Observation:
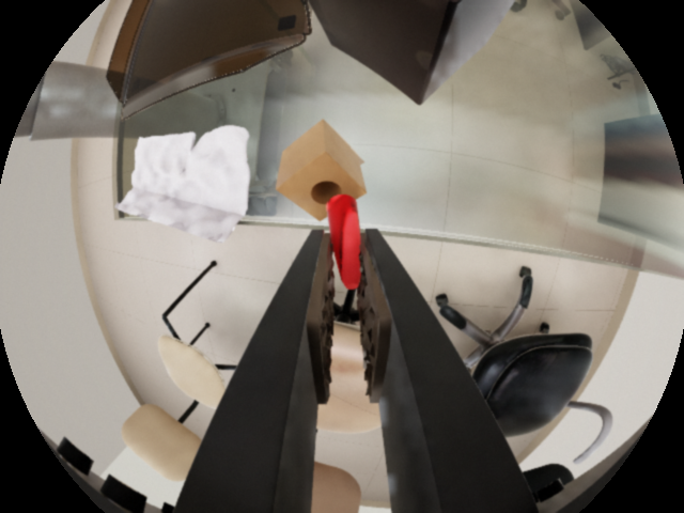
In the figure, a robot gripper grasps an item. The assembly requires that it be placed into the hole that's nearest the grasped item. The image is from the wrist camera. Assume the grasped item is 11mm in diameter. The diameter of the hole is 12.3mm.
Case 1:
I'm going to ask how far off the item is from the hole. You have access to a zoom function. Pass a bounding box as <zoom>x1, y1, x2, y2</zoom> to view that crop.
<zoom>250, 100, 450, 300</zoom>
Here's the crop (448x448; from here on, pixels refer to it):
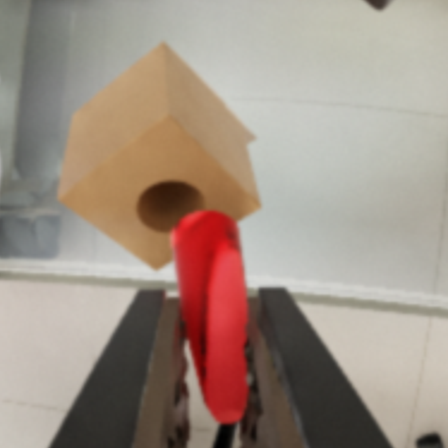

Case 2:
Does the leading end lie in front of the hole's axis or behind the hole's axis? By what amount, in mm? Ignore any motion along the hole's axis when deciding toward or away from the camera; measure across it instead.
in front, 2.7 mm

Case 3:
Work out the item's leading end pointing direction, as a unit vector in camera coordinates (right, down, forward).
[-0.09, -0.82, 0.57]

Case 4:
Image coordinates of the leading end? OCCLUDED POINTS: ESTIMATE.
(205, 236)

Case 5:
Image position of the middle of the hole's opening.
(171, 208)

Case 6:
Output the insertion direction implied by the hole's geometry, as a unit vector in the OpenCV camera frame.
[-0.08, -0.83, 0.56]

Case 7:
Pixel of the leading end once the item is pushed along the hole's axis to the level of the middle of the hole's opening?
(200, 193)

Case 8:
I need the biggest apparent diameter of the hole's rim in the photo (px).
70 px

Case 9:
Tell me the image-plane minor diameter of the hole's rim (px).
53 px

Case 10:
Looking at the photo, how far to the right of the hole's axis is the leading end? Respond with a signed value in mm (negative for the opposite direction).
5.3

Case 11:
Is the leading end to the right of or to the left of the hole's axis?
right

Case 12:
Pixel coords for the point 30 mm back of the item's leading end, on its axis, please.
(226, 402)

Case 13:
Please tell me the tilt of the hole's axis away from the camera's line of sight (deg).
41 degrees
